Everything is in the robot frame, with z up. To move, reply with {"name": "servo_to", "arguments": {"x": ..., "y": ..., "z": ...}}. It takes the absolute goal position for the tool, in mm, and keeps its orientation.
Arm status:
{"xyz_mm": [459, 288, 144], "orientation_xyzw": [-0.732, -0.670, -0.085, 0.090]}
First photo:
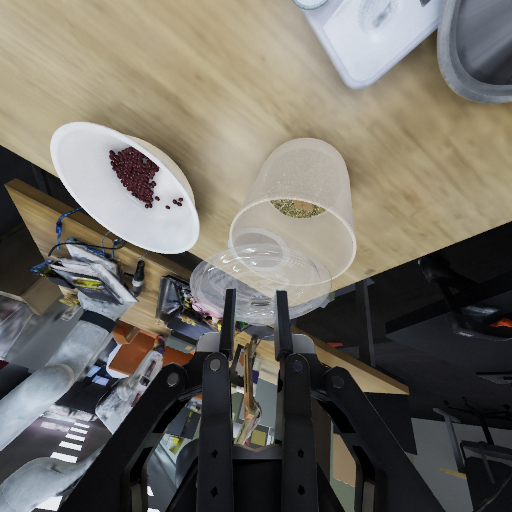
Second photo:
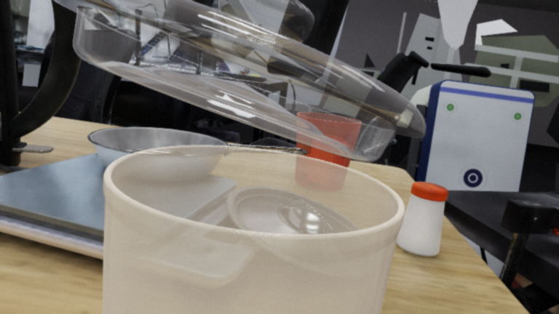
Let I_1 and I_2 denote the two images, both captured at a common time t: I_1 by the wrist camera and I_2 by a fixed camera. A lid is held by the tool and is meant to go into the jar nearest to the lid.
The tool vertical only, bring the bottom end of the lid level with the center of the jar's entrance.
{"name": "servo_to", "arguments": {"x": 459, "y": 288, "z": 123}}

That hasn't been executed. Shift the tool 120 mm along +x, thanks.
{"name": "servo_to", "arguments": {"x": 579, "y": 288, "z": 144}}
